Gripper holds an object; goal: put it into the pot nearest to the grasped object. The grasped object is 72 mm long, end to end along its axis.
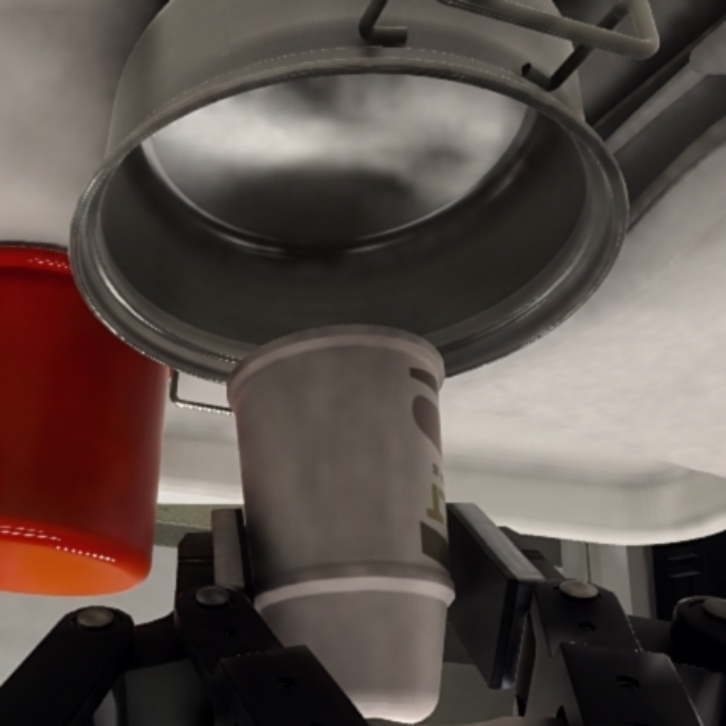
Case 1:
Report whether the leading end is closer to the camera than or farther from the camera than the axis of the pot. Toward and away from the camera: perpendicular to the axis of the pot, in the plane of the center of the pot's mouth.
Farther
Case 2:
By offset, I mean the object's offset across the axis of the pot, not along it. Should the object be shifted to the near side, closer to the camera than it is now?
Yes
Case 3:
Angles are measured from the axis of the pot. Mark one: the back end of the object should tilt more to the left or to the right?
left
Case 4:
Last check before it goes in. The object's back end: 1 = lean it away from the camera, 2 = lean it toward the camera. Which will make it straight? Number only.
1
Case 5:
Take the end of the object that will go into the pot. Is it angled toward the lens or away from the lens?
Away from the lens
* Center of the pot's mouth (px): [326, 281]
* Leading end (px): [331, 382]
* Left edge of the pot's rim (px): [86, 291]
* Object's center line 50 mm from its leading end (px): [350, 607]
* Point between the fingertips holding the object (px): [335, 544]
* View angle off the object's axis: 61 degrees
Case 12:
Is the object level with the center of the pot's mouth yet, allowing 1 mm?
No
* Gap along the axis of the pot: 0.0084 m
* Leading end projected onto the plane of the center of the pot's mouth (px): [332, 347]
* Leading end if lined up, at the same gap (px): [325, 320]
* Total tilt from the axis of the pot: 5 degrees
